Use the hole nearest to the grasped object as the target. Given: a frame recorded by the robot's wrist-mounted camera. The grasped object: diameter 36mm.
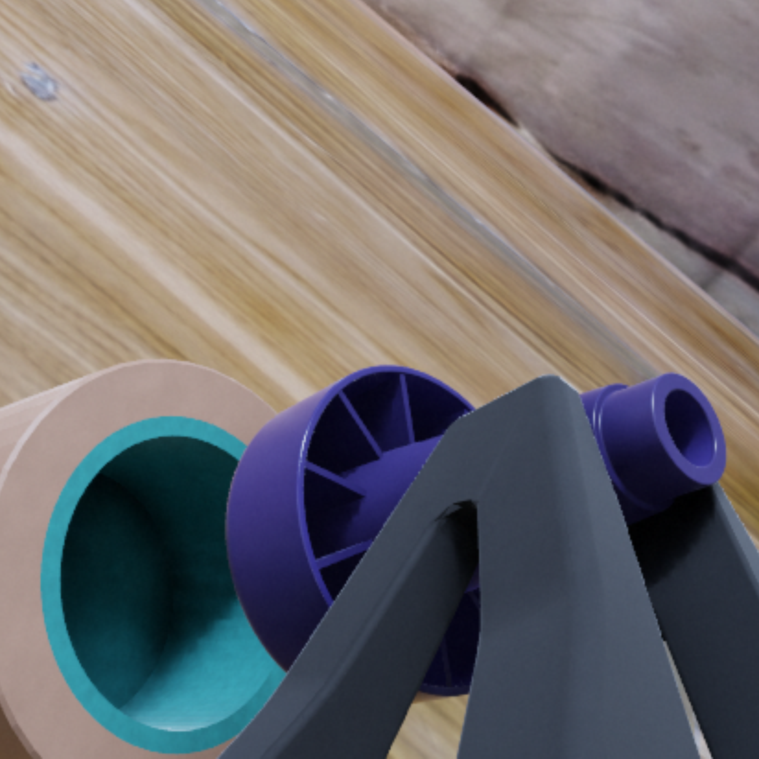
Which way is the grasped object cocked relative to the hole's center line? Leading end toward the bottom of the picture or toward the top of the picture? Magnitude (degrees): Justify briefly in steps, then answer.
Leading end at (338, 552)
30 mm back along its center line: (526, 485)
If it were straight, that would be at (540, 524)
The difference has a component of 39.8 px toward the top of the picture
At about 10.25 px/mm, that's 39.8 / 10.25 = 3.9 mm
Its tail end leans asin(3.9 / 30) = 7° that way, so its leading end points toward the bottom of the picture
Final answer: 7 deg down
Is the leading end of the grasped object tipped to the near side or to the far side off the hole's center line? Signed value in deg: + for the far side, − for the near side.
1
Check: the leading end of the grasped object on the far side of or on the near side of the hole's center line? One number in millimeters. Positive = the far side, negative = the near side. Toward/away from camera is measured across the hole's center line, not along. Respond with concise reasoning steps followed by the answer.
Leading end at (338, 552), hole at (184, 577)
Gap along the axis ≈ 31.6 mm
Pushed straight in, it lands at (180, 575)
Its miss has a component of 3.5 px to the near side
Scale that way ≈ 5.99 px/mm
Offset = 3.5 / 5.99 = 0.6 mm
Final answer: -0.6
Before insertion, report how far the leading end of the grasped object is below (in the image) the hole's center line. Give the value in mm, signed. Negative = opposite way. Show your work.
Leading end at (338, 552), hole at (184, 577)
Gap along the axis ≈ 31.6 mm
Pushed straight in, it lands at (180, 575)
Its miss has a component of 3.0 px toward the top of the picture
Scale that way ≈ 7.61 px/mm
Offset = 3.0 / 7.61 = 0.4 mm
Final answer: -0.4
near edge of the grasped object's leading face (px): (221, 569)
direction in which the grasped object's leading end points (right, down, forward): [-0.62, 0.41, 0.67]
